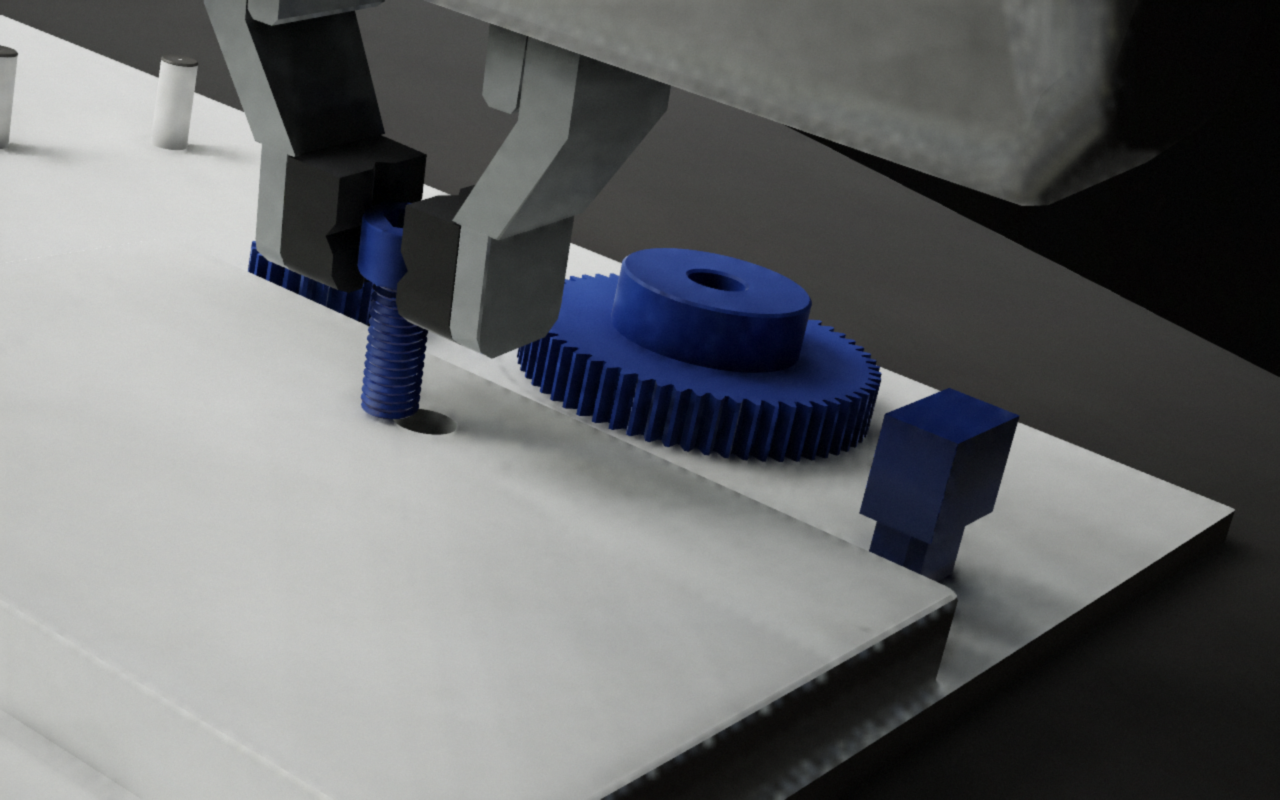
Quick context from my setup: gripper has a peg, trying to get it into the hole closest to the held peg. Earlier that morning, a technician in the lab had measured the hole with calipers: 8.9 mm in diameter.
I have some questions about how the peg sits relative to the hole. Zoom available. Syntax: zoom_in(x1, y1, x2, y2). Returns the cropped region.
zoom_in(250, 230, 540, 520)
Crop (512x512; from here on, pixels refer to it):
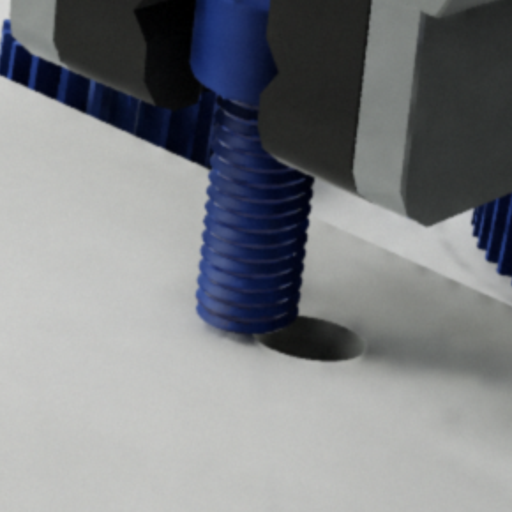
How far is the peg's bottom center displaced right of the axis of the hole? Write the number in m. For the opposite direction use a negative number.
-0.0052
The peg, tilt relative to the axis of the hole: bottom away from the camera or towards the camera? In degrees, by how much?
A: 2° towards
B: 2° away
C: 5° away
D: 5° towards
C
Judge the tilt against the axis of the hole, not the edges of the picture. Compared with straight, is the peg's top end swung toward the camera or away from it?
The top end is swung toward the camera.
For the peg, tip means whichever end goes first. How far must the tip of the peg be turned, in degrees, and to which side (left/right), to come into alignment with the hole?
3 degrees, left
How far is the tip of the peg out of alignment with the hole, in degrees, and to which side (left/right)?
3 degrees, right
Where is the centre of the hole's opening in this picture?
x=308, y=336
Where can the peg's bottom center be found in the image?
x=246, y=311
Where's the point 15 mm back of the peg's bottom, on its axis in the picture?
x=265, y=139
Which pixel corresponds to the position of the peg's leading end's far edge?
x=250, y=288
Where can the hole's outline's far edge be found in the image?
x=311, y=316
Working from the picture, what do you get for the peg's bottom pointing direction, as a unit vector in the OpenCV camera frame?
[-0.15, 0.89, 0.43]
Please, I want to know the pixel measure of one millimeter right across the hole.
12.6
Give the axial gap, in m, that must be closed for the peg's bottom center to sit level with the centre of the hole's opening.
0.0011 m
